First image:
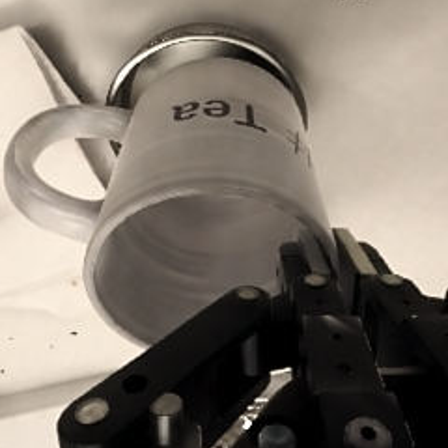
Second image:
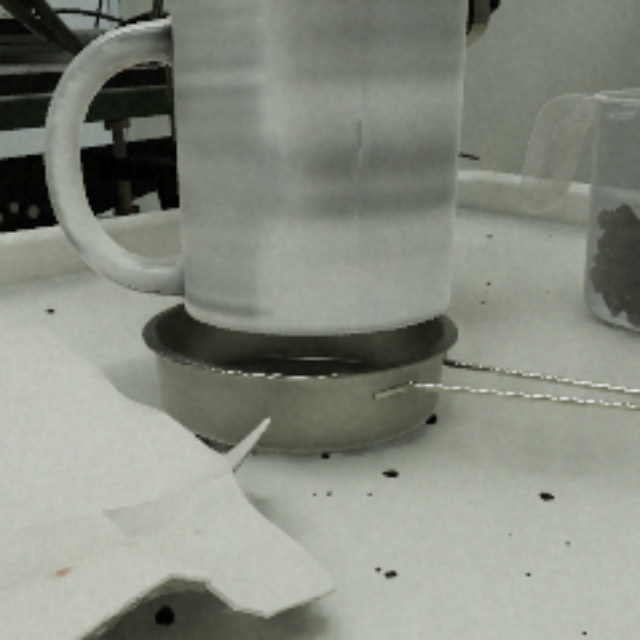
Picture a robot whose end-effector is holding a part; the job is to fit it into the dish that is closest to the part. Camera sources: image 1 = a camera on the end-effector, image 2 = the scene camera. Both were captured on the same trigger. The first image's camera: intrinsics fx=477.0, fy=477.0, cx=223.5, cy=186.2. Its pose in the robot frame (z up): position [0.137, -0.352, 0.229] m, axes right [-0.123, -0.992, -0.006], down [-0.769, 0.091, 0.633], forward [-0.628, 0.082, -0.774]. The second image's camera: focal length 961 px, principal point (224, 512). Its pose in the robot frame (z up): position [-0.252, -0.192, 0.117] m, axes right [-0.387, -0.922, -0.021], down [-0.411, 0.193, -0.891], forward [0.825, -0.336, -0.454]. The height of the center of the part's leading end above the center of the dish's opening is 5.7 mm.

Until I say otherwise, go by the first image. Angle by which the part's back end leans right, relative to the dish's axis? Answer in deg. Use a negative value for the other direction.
0.0

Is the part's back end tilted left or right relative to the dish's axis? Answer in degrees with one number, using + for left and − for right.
0.0

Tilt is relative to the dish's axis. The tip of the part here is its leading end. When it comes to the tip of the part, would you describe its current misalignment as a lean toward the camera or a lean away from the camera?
Away

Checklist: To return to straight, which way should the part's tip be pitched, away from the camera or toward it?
The tip should be pitched 3.3° toward the camera.
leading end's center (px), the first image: (216, 138)
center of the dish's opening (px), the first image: (206, 130)
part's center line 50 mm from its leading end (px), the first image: (215, 202)
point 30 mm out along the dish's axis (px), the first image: (203, 167)
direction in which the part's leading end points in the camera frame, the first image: [0.00, -0.59, 0.81]
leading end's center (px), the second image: (315, 306)
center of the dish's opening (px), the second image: (298, 324)
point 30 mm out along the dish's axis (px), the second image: (299, 227)
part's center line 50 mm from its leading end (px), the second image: (316, 135)
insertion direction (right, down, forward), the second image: [0.02, 0.89, 0.45]
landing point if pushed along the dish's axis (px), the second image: (315, 324)
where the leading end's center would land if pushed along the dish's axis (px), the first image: (217, 131)
